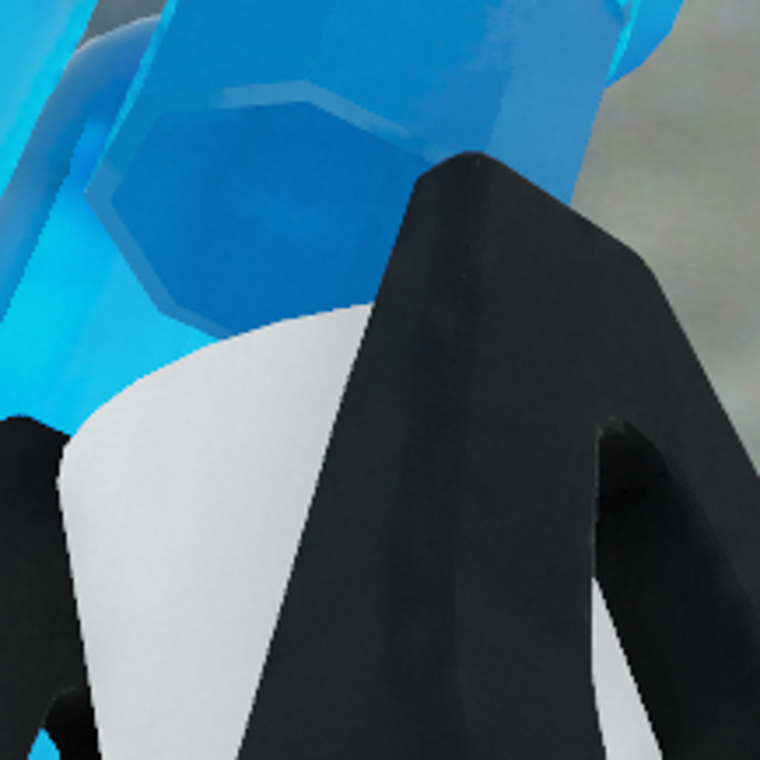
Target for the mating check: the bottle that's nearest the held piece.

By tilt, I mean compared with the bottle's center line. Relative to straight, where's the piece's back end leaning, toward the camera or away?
It's leaning away from the camera.
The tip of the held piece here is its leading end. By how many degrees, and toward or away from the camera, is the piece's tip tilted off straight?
6.4 degrees, toward the camera.
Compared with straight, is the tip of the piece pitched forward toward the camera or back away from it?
The tip is pitched forward toward the camera.
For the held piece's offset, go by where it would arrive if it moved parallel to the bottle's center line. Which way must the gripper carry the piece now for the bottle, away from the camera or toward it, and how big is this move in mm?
Toward the camera, 4 mm.
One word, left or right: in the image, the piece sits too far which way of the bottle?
right
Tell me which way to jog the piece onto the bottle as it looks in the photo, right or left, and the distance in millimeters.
Left, 5 millimeters
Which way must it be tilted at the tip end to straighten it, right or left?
right
